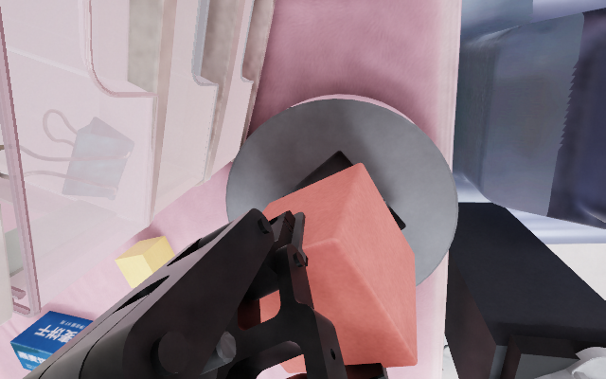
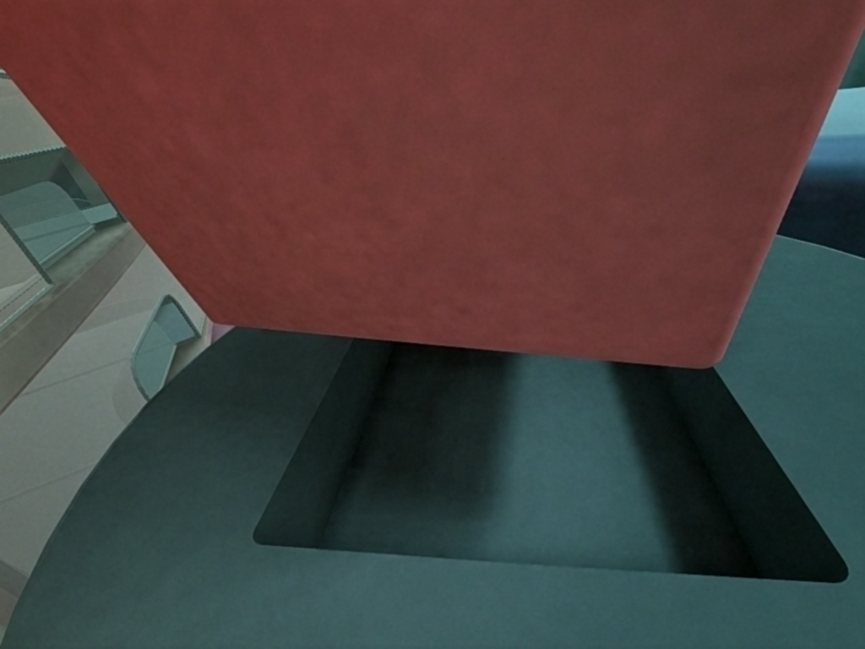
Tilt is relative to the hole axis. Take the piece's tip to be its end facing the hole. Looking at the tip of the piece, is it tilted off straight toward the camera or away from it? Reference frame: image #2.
Away

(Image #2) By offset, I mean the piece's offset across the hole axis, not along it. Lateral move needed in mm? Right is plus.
2 mm

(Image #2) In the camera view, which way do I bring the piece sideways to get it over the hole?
To the right

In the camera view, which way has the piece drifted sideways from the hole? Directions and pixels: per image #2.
To the left

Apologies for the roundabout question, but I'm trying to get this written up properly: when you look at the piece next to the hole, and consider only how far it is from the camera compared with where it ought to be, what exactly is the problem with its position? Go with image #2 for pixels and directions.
It's too far from the camera

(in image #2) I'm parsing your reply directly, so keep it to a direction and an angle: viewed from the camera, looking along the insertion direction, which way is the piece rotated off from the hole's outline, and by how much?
clockwise 11°

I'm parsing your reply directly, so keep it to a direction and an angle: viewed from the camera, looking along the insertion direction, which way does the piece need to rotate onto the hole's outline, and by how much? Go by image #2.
counterclockwise 11°

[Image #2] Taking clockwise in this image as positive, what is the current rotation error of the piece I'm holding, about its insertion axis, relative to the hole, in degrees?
+11°
